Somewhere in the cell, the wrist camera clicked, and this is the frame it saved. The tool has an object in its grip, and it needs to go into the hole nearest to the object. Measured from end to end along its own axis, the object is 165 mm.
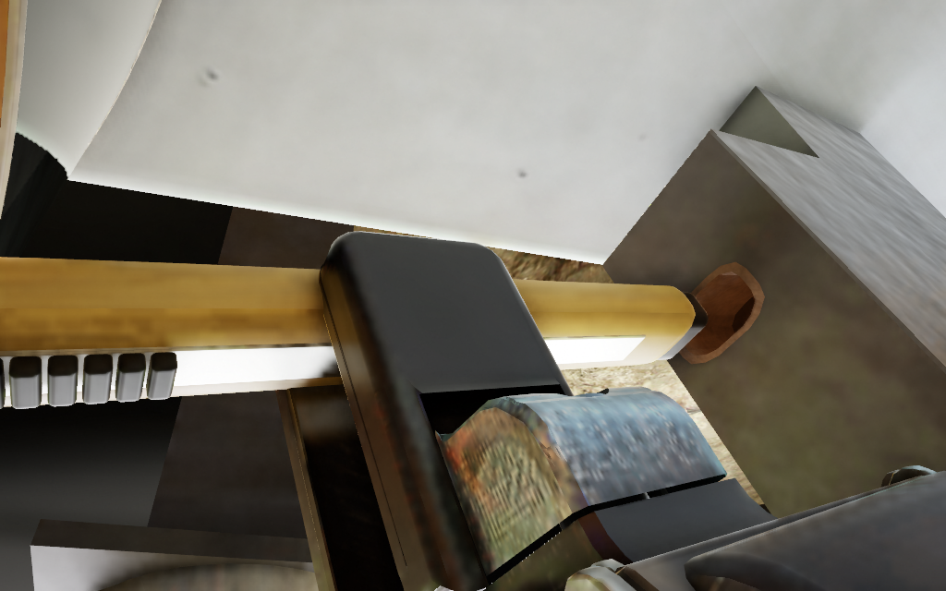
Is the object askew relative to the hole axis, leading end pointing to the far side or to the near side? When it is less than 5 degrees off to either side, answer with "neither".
neither

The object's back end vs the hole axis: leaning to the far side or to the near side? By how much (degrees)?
Far side, 1 degree

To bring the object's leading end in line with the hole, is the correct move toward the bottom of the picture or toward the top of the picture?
Up

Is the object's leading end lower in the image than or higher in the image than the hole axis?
Lower

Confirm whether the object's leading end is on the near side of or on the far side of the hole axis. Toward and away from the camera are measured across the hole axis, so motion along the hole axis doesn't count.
Far side

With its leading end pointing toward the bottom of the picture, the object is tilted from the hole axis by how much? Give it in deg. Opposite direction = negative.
1

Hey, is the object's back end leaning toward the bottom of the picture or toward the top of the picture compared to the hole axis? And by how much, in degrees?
Up, 1 degree

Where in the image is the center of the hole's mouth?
[713, 315]

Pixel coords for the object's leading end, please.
[682, 326]

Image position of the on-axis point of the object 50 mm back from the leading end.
[429, 329]

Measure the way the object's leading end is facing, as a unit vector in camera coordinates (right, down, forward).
[0.83, 0.02, 0.55]

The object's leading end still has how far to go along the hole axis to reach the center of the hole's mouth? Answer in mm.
2.1 mm
